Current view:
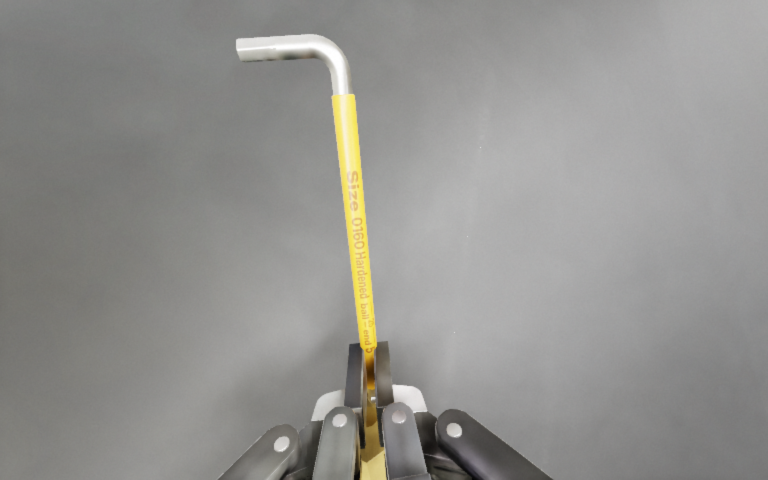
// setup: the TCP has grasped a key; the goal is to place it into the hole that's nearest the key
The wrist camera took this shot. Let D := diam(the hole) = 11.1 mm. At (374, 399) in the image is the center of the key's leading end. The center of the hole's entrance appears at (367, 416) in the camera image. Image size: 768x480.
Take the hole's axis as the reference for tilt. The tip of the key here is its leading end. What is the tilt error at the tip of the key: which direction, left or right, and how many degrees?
Left, 4°
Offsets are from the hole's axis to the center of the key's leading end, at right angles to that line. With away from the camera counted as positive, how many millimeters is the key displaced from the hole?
7.1 mm
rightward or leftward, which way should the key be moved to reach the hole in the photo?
leftward
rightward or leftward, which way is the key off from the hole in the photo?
rightward
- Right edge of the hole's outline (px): (378, 413)
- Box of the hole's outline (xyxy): [356, 406, 378, 427]
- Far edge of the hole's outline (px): (365, 407)
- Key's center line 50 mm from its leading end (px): (365, 319)
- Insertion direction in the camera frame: [0.14, 0.92, 0.38]
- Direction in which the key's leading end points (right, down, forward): [0.06, 0.92, 0.39]
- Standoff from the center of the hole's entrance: 1.2 mm
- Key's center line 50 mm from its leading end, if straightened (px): (357, 319)
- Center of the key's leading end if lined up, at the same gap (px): (366, 414)
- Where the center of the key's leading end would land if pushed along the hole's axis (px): (374, 401)
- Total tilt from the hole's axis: 4 degrees
